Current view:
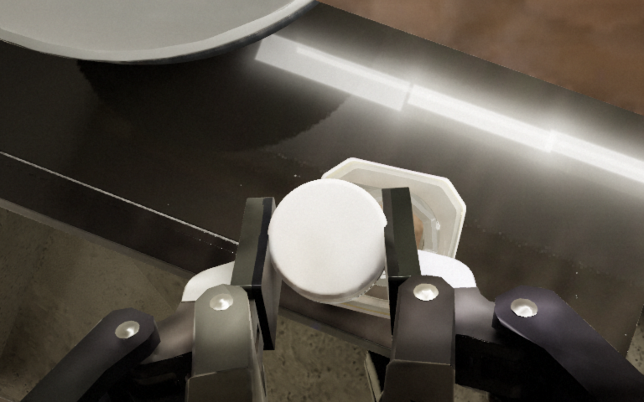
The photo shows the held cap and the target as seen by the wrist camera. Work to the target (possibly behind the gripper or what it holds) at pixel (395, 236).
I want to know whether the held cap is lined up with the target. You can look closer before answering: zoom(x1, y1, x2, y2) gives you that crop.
zoom(180, 60, 490, 370)
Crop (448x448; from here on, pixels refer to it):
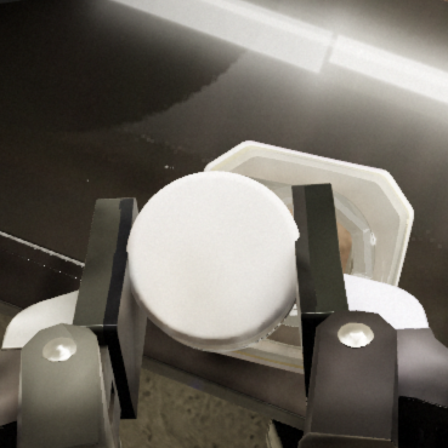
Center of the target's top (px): (312, 255)
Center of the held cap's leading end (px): (220, 269)
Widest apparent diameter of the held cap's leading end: 165 px
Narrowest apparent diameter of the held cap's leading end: 161 px
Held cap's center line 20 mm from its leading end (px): (212, 259)
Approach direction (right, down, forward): [0.02, 0.07, 1.00]
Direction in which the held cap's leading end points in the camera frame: [0.08, 0.16, 0.98]
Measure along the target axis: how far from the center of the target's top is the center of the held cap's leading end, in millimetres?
Can't tell exactly when looking along the axis: about 10 to 30 mm. A look from the side would settle it.
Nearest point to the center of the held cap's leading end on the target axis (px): (319, 253)
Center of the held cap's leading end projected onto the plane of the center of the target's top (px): (220, 269)
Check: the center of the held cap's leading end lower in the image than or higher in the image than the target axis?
Lower
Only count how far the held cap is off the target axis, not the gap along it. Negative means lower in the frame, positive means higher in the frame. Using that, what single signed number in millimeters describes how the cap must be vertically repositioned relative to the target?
+3.0 mm
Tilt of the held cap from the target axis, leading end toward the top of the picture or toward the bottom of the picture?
Down
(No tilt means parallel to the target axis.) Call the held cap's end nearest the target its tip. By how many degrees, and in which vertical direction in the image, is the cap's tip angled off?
5° down
